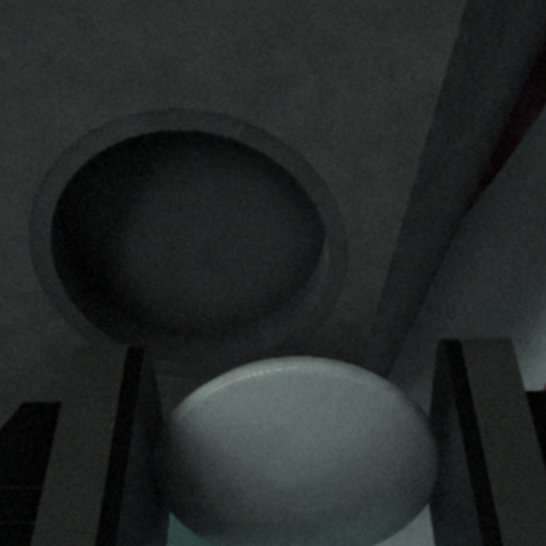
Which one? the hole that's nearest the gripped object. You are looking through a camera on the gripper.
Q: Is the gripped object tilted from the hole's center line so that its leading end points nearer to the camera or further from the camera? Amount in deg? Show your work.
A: Leading end at [297, 422]
10 mm back along its center line: [299, 492]
If it were straight, that would be at [300, 491]
The difference has a component of 1.4 px further from the camera
At about 6.78 px/mm, that's 1.4 / 6.78 = 0.2 mm
Its back end leans asin(0.2 / 10) = 1° that way, so its leading end points nearer to the camera
Final answer: nearer, 1°

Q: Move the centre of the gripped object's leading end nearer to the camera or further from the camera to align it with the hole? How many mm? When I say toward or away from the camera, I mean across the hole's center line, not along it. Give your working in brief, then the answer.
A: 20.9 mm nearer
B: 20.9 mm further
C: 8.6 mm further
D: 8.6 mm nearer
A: Leading end at [297, 422], hole at [191, 258]
Gap along the axis ≈ 17.0 mm
Pushed straight in, it lands at [293, 324]
Its miss has a component of 61.5 px further from the camera
Scale that way ≈ 7.17 px/mm
Offset = 61.5 / 7.17 = 8.6 mm
Final answer: D
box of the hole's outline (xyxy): [50, 130, 328, 363]
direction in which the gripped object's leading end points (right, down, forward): [-0.06, -0.75, 0.66]
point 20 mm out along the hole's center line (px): [182, 376]
